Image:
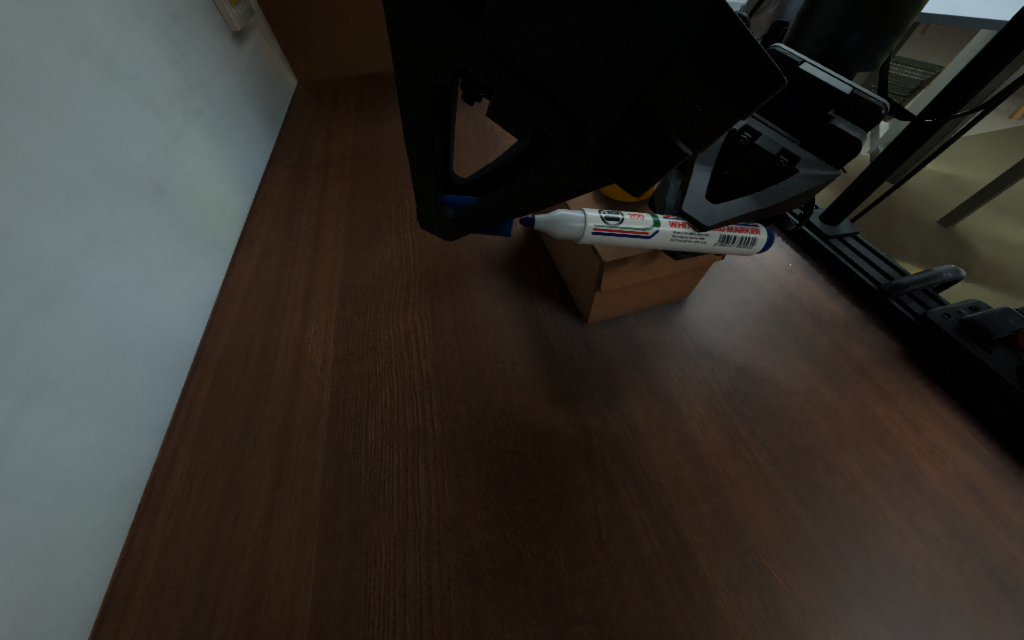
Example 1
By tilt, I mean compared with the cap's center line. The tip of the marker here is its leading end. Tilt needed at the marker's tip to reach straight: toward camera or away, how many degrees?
Away, 13°
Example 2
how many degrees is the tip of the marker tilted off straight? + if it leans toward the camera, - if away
+13°
